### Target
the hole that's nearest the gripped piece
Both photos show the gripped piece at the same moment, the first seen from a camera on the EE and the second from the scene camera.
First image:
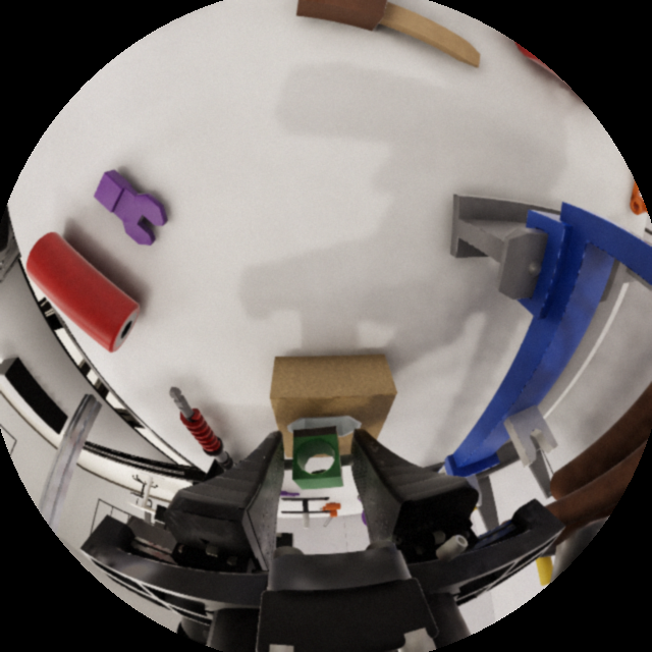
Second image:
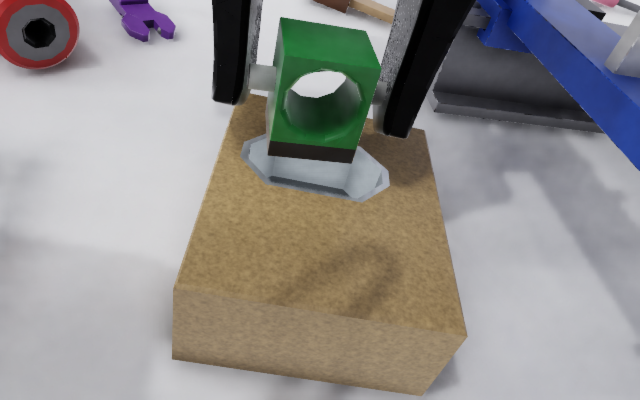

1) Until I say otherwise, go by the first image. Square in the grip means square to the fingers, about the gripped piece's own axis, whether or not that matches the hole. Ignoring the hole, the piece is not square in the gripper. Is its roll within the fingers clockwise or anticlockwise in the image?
Anticlockwise
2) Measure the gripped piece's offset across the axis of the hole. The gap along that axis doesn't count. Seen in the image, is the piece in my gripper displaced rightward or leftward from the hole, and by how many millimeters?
Leftward, 4.0 mm
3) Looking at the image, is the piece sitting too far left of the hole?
Yes
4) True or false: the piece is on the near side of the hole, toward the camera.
True
